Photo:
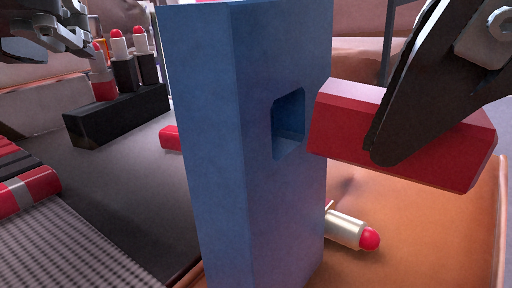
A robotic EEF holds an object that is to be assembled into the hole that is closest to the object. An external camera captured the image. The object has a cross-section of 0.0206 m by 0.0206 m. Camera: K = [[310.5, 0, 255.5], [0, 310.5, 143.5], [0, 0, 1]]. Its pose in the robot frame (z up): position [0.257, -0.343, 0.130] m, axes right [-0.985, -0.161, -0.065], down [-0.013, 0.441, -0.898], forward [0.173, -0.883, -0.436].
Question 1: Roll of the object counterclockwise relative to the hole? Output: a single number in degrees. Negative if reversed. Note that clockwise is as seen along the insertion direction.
-0.8

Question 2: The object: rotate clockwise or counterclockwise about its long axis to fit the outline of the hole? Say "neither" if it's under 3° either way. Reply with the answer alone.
neither

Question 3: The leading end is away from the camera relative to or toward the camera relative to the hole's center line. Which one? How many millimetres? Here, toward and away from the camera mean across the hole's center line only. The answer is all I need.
away, 2.4 mm

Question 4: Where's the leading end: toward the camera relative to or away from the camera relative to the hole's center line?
away

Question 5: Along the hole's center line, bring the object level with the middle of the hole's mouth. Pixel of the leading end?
(295, 110)

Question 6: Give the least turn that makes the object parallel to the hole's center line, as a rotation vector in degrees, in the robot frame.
[4, 8, -14]

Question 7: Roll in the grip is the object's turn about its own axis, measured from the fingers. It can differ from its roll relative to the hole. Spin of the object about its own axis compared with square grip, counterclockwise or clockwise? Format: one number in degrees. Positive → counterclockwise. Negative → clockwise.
-1.7

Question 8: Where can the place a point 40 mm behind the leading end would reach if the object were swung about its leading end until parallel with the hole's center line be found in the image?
(462, 140)

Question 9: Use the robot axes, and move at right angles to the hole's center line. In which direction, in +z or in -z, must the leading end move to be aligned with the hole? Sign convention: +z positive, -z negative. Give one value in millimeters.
-3.5

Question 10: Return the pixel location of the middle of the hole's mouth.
(289, 123)

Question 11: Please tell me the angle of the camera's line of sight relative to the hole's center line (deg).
60.3°

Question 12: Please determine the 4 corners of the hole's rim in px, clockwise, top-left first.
(269, 102), (305, 84), (304, 140), (272, 164)

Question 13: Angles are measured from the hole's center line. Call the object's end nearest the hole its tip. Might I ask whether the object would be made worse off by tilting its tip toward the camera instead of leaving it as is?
Yes

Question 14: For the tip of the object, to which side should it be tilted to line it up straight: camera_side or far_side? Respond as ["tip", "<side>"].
["tip", "far_side"]

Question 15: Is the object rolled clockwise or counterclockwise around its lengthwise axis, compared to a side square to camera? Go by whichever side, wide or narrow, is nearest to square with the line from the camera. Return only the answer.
counterclockwise

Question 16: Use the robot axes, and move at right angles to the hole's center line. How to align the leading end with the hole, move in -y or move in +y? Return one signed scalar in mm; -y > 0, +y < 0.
-3.7

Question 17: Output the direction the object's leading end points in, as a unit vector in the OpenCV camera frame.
[-0.92, -0.26, 0.30]
